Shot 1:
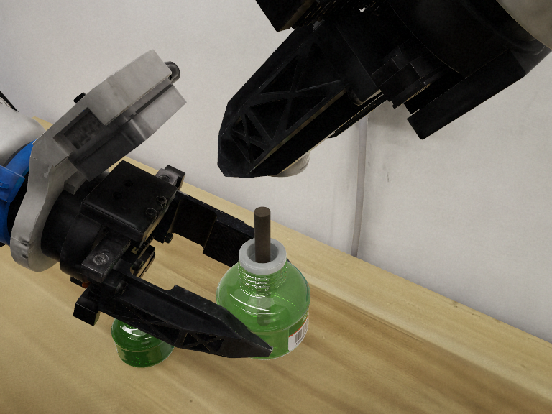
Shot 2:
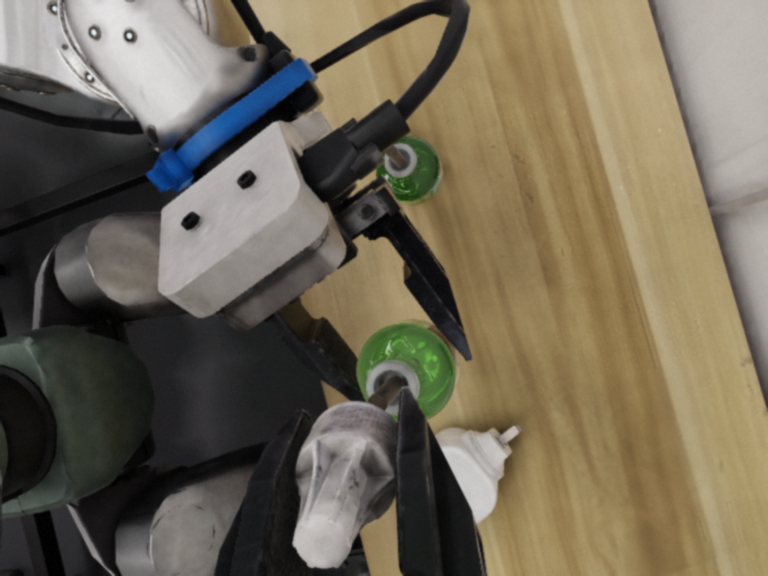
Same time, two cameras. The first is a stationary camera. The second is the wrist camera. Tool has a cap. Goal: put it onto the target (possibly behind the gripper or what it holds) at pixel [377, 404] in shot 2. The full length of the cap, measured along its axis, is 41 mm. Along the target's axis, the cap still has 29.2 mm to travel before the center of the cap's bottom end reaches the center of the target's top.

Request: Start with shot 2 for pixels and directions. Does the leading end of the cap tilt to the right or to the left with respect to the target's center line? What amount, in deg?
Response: left, 6 degrees
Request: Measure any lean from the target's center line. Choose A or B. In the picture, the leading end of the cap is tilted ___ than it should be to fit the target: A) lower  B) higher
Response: B
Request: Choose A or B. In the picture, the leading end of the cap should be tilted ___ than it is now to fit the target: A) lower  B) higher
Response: A
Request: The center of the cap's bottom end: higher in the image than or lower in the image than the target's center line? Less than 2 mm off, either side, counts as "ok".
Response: lower
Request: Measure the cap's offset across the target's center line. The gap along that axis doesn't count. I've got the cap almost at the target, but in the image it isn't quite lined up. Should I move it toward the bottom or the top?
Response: top
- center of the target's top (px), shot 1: [262, 211]
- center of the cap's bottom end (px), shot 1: [272, 154]
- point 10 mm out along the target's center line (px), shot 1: [262, 191]
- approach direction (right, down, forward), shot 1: [-0.01, 0.79, 0.62]
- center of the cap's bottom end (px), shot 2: [357, 447]
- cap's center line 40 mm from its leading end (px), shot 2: [321, 542]
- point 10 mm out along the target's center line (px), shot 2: [369, 412]
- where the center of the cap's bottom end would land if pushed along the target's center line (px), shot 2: [381, 417]
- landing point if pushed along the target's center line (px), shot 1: [272, 215]
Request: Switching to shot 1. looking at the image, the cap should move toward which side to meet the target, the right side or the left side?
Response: the left side
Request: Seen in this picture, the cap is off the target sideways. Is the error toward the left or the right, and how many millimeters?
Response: Toward the right, 4.0 mm
